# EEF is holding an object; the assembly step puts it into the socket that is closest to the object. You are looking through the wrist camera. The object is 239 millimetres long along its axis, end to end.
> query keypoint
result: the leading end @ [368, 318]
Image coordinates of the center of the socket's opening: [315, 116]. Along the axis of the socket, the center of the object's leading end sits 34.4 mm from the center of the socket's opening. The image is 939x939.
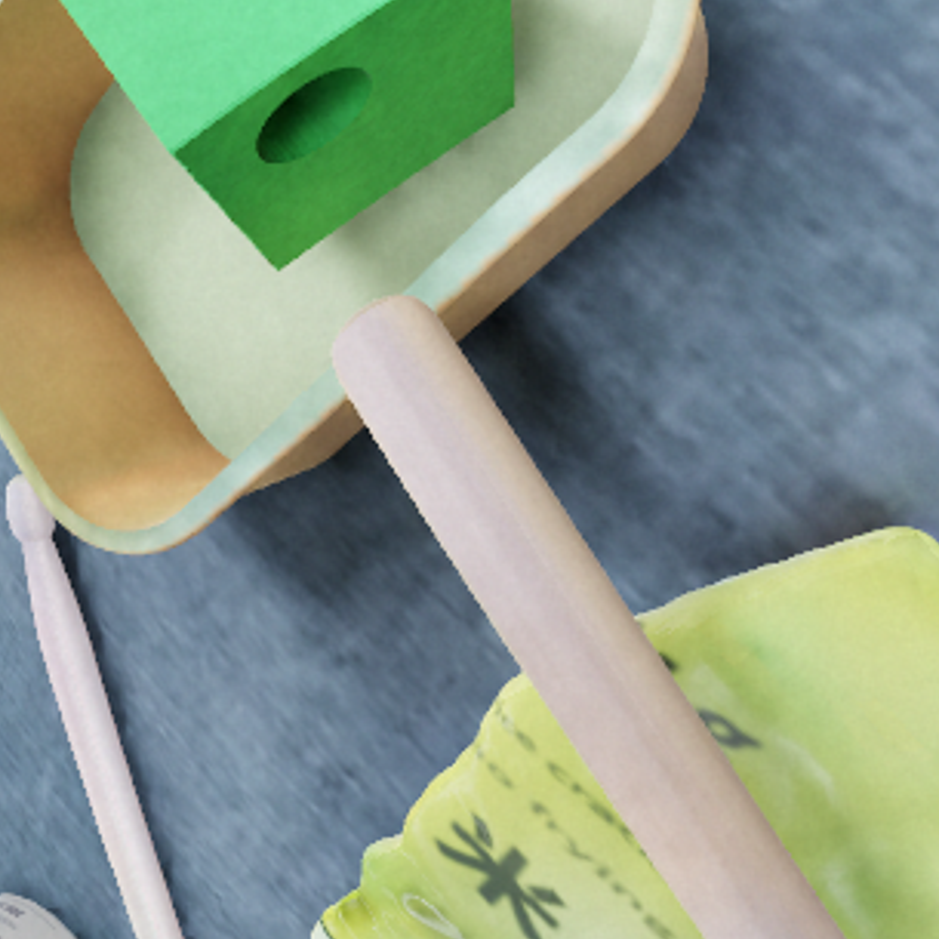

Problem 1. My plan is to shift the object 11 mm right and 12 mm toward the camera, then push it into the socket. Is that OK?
No. That move goes the wrong way. Swing the object's tail end 3.5° away from the camera, pivoting on its leading end. Shift the object 11 mm right and 12 mm away from the camera. Then guide it straight in.

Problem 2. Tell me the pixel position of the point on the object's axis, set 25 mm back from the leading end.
[475, 475]

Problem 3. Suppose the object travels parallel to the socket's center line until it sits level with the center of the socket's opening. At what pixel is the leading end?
[230, 132]

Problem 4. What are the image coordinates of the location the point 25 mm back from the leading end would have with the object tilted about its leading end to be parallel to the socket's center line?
[481, 473]
